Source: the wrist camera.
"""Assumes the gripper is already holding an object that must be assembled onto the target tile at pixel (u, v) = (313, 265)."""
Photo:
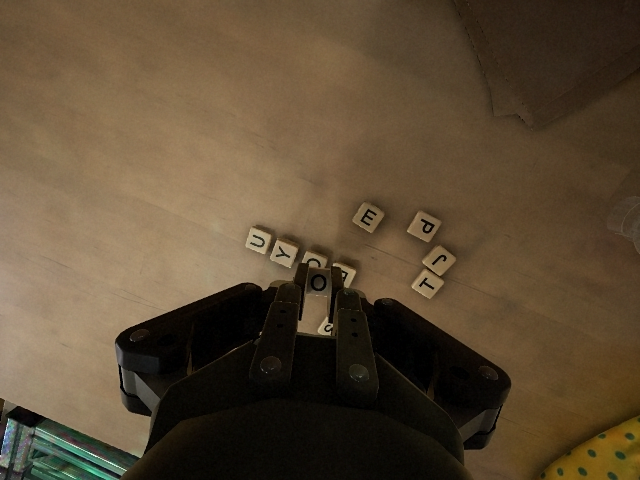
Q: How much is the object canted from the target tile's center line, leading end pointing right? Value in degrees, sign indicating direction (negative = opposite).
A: -1
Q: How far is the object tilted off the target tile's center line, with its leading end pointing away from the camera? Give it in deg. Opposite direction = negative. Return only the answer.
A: 9
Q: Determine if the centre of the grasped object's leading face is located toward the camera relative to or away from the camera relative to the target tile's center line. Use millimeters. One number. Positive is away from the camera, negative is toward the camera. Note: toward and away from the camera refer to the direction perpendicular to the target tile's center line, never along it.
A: -2.6
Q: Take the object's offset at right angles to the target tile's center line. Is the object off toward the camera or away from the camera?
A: toward the camera
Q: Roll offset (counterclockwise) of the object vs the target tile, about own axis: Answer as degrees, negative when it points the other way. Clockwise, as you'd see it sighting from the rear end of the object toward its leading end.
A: 16
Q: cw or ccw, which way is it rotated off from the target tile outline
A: ccw
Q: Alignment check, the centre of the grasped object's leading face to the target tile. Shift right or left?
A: Left
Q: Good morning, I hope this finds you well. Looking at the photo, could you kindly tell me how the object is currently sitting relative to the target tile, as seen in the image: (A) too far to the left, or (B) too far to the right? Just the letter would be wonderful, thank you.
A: B
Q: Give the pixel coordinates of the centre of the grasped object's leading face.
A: [318, 280]
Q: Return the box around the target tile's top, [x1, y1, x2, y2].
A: [298, 250, 328, 279]
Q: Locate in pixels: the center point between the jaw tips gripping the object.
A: [318, 279]
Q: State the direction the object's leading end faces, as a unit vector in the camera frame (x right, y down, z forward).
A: [0.05, -0.11, 0.99]
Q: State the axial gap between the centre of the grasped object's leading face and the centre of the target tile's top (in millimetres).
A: 31.0 mm
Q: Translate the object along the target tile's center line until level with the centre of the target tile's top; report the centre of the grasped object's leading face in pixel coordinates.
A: [322, 265]
